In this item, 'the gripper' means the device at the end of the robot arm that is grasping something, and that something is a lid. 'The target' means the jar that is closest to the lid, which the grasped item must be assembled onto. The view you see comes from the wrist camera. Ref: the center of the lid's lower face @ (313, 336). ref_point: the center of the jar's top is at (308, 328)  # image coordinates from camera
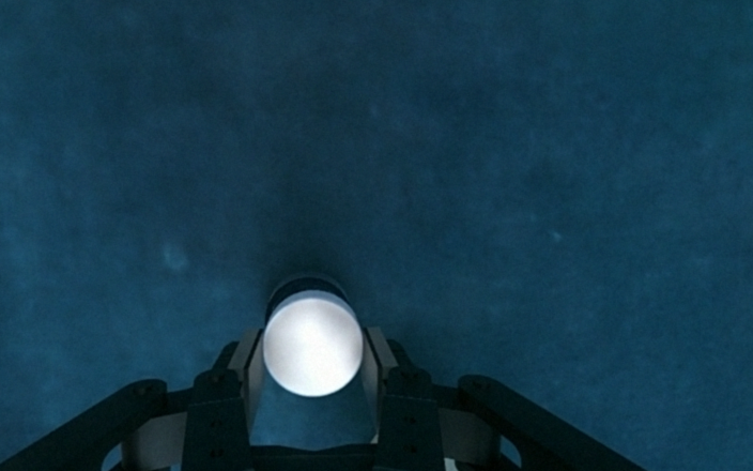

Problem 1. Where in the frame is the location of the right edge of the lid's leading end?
(360, 336)
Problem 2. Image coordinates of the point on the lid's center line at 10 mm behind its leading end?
(313, 345)
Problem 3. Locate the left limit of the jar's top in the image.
(267, 329)
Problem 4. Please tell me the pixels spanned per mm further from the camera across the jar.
2.2
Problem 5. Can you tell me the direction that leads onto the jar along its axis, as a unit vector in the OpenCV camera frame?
[-0.04, -0.08, 1.00]
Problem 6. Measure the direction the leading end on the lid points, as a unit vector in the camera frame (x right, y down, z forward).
[-0.02, -0.08, 1.00]
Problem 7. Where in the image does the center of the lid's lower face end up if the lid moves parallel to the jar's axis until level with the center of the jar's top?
(313, 329)
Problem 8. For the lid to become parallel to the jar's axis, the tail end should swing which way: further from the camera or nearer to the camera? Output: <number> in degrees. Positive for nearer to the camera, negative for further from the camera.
0
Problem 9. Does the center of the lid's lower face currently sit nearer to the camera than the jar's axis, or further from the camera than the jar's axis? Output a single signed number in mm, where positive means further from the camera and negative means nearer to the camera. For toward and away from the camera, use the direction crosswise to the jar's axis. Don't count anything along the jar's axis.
0.4
